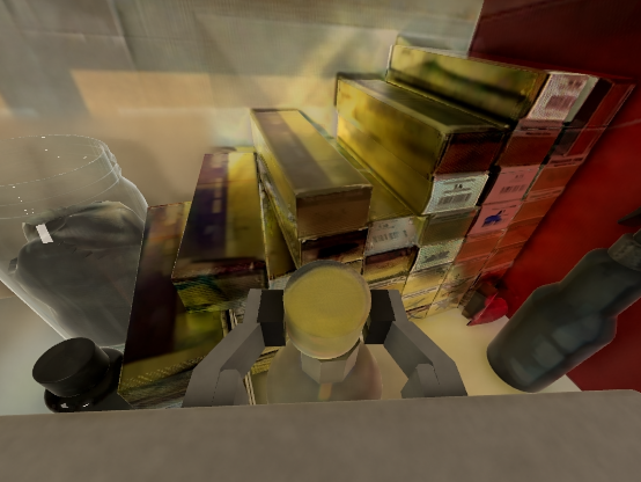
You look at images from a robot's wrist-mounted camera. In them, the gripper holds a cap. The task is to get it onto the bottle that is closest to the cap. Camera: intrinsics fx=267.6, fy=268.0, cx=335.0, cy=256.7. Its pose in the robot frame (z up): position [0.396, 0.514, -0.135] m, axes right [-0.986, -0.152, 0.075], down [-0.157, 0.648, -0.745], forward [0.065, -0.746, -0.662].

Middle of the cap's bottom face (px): [324, 321]
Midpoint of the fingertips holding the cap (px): [324, 295]
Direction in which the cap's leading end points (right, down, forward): [-0.09, 0.61, 0.79]
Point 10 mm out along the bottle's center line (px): [331, 321]
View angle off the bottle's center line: 33°
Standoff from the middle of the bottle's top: 5.7 mm
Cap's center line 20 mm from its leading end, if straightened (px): [326, 292]
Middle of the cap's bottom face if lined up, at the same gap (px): [330, 326]
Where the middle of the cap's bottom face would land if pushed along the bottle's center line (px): [323, 328]

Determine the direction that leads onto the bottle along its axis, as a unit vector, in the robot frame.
[0.00, 0.00, -1.00]

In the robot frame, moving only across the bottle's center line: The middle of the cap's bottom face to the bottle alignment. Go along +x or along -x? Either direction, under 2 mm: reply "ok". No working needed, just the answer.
-x

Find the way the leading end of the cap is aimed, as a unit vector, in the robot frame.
[0.05, -0.18, -0.98]

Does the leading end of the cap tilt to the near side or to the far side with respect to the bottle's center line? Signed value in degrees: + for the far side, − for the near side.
10

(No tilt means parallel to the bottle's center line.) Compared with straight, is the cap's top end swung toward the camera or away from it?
The top end is swung toward the camera.

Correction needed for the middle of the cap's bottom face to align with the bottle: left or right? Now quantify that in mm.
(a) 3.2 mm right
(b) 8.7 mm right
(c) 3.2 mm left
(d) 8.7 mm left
a

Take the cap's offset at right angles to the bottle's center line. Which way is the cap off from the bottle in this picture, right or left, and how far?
Left, 3.2 mm

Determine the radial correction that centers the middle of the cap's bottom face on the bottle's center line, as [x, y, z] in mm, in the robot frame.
[-3.4, 2.1, 0.0]

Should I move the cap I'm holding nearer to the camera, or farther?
I should move it nearer.

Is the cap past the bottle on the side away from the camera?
Yes
